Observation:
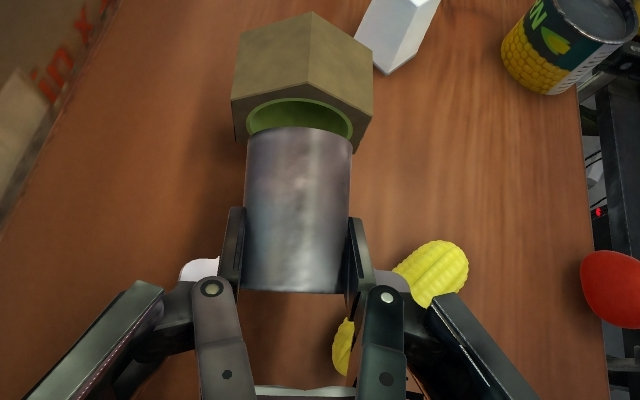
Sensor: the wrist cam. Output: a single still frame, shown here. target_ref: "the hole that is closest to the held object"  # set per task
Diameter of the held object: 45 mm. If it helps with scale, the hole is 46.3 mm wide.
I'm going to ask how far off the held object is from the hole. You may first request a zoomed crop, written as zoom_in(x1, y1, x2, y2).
zoom_in(170, 30, 540, 400)
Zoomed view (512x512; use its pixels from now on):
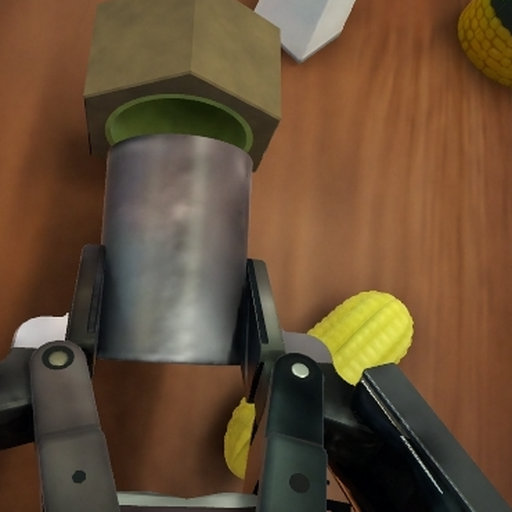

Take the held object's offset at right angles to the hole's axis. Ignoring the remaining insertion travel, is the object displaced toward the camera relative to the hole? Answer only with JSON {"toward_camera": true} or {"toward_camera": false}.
{"toward_camera": true}

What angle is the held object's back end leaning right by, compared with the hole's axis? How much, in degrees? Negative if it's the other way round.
0

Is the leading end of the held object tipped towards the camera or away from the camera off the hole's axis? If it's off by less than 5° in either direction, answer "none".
towards

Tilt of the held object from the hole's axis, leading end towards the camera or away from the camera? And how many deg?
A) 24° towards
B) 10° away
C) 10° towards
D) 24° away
C

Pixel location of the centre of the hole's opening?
(179, 139)

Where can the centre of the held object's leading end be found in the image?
(180, 161)

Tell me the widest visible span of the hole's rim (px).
136

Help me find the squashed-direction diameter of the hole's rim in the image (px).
72

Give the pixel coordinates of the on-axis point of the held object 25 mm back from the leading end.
(175, 239)

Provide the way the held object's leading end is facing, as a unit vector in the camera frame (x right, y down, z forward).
[0.05, -0.98, 0.21]

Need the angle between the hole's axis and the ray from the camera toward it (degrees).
58

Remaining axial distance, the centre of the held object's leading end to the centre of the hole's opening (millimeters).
15.4 mm

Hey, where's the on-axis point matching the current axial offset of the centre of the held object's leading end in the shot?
(176, 178)
